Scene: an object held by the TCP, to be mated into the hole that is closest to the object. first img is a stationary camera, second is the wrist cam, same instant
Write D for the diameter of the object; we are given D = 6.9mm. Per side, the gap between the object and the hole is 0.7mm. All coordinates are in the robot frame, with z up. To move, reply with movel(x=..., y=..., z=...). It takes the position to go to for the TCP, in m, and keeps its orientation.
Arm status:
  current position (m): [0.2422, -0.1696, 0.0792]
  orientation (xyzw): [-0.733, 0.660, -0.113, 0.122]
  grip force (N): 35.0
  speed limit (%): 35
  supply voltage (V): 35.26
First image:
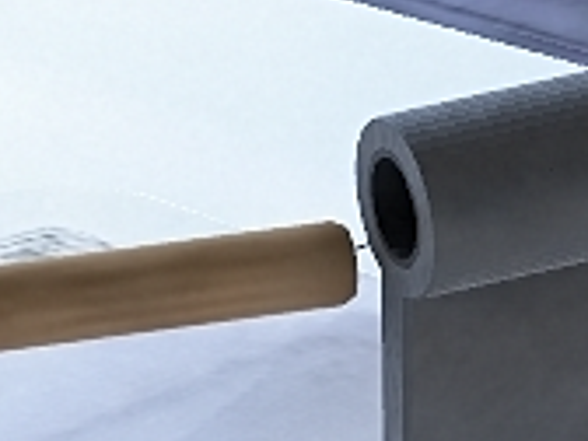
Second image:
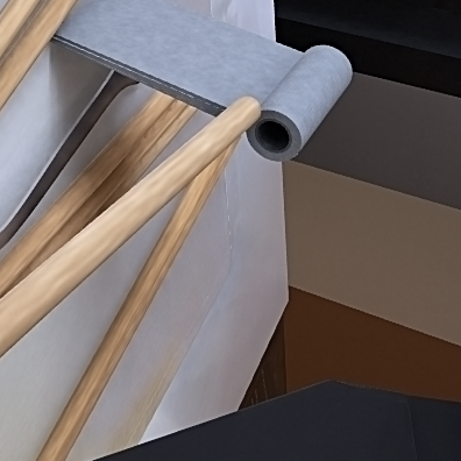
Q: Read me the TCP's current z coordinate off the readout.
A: 0.0792
